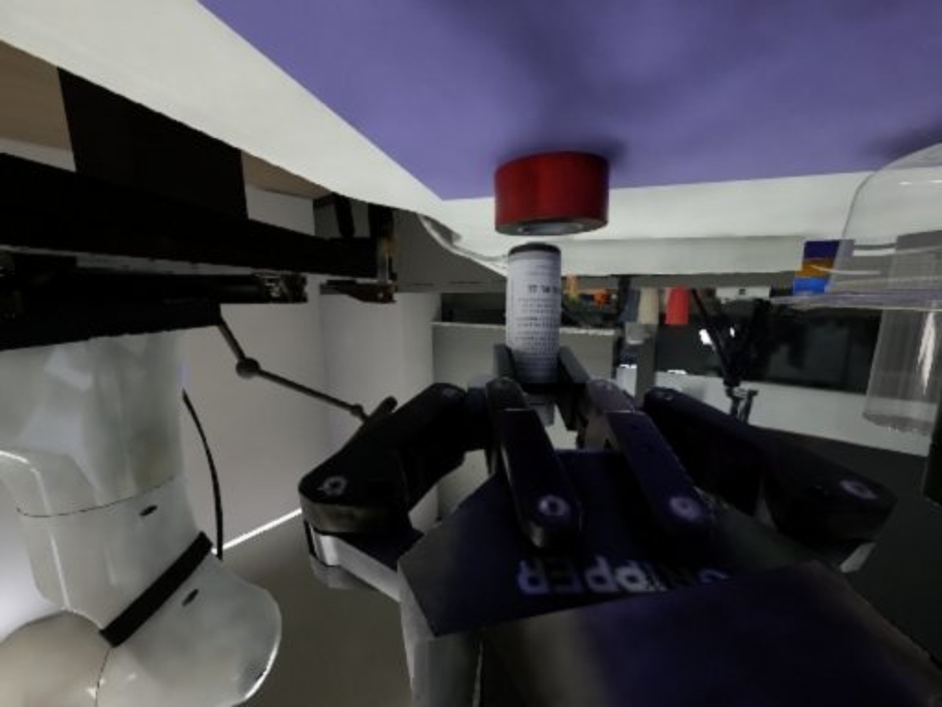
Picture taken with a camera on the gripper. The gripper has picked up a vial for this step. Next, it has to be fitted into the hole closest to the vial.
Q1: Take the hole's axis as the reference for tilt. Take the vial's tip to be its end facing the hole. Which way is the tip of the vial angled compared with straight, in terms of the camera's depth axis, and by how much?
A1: Away from the camera, 10°
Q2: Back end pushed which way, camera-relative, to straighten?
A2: Away from the camera.
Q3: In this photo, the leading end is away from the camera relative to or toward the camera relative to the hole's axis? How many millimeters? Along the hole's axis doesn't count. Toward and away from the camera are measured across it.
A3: Hard to tell from this view: somewhere between 25.0 mm toward and 2.0 mm toward. A closer look or another angle would help.
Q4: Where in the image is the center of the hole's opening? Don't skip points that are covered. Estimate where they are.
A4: [549, 228]
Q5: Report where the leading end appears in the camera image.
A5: [534, 249]
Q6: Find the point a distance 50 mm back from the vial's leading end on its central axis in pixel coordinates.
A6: [531, 361]
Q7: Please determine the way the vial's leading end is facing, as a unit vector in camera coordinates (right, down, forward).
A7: [0.02, -1.00, -0.01]
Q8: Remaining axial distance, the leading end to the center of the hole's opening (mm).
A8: 10.5 mm
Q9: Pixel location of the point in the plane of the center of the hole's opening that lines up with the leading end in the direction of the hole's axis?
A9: [534, 225]
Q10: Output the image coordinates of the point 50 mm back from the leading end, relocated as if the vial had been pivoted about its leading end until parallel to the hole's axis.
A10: [533, 359]
